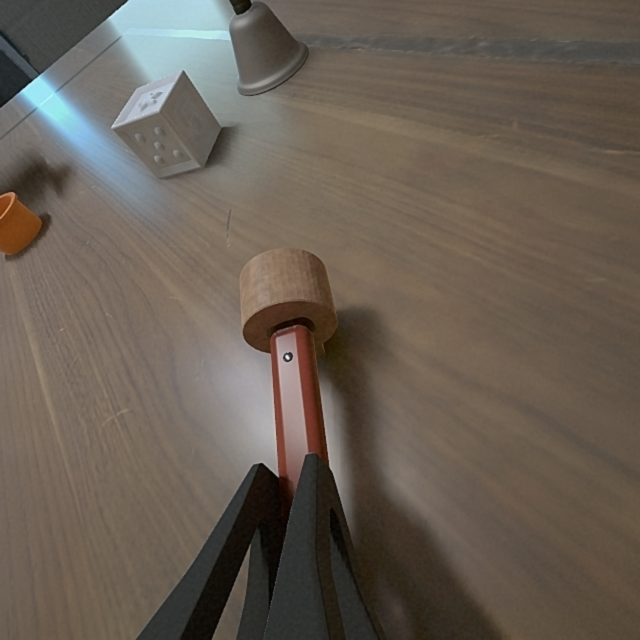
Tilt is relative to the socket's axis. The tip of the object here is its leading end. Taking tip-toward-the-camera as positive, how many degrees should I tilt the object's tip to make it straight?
-7 degrees
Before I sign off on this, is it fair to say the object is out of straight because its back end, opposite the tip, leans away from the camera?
Yes
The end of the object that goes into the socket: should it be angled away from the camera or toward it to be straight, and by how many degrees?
Away from the camera, 7°
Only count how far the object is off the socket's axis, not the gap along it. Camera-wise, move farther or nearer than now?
Farther
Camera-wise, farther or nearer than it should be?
Nearer
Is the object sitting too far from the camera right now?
No
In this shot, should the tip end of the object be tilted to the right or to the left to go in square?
It should be tilted to the left.
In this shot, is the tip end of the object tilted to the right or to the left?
It's tilted to the right.
